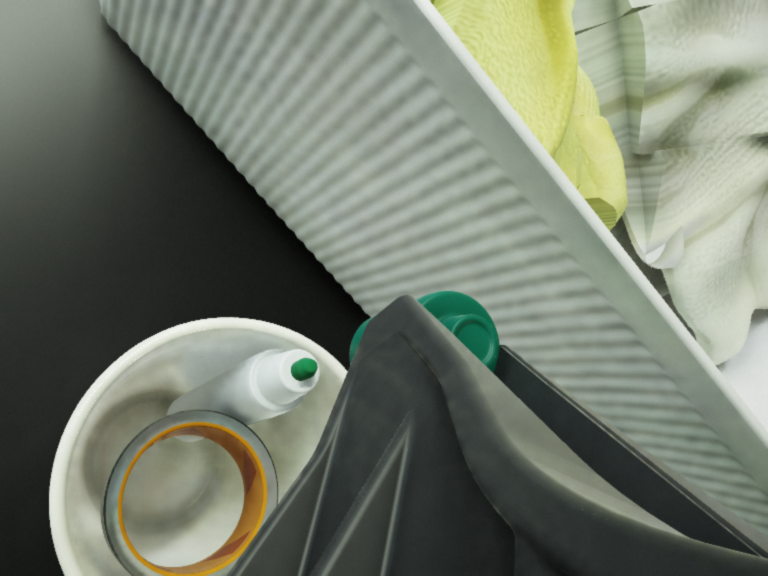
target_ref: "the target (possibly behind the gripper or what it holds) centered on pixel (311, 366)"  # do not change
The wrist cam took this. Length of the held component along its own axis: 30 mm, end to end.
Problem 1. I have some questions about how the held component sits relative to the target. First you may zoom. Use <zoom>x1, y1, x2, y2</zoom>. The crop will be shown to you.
<zoom>260, 270, 460, 470</zoom>
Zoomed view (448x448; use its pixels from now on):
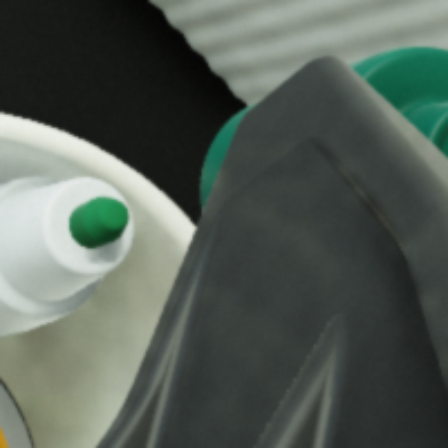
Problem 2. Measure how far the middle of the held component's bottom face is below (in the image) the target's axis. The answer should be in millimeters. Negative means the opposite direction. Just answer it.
0.7
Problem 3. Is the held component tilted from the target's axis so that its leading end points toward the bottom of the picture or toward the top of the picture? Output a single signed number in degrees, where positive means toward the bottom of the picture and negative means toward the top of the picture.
1
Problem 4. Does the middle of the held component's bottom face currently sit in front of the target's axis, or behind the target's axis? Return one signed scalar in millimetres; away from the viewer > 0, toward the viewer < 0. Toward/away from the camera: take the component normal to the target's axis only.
1.7
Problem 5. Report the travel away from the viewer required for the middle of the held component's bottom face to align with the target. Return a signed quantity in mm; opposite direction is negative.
-1.7
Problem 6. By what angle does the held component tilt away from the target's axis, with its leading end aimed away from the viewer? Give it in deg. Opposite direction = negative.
0
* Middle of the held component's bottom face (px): (285, 194)
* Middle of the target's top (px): (115, 216)
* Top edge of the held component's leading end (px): (267, 99)
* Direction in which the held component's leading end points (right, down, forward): [-0.46, 0.18, 0.87]
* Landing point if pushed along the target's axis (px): (131, 220)
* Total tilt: 1 degree
